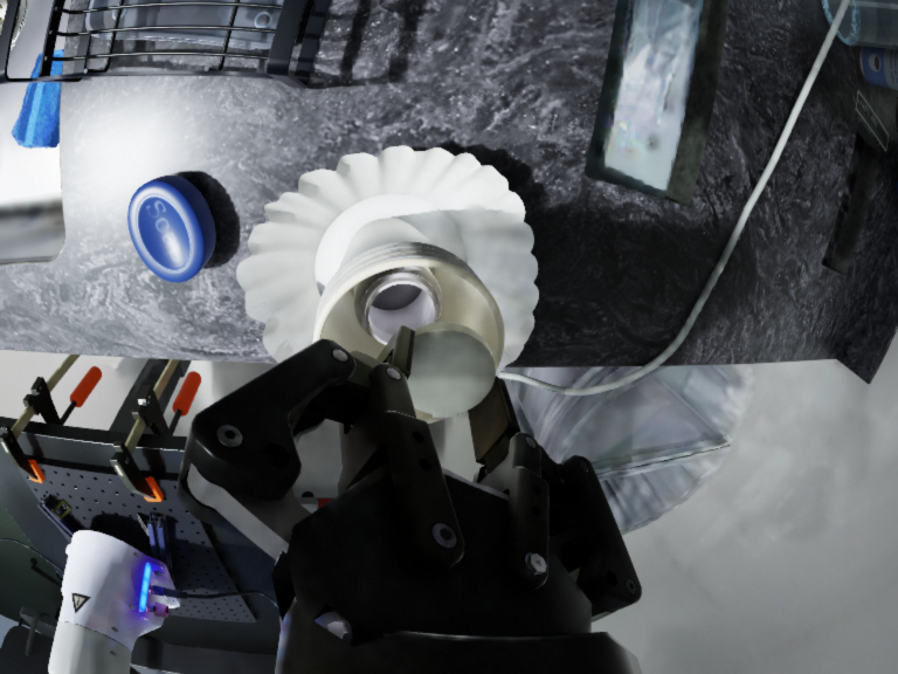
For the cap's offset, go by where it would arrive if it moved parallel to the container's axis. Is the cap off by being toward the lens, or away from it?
Away from the lens, 7.2 mm.
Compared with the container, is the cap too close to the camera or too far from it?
Too far
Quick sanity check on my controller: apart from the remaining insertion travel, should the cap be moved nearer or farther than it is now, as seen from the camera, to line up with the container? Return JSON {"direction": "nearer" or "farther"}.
{"direction": "nearer"}
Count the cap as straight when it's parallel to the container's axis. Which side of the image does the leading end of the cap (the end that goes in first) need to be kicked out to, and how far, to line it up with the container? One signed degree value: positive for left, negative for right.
12°
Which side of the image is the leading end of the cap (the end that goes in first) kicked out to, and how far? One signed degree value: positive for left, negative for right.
-12°
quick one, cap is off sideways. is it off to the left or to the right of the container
to the right
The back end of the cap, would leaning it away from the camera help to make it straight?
Yes
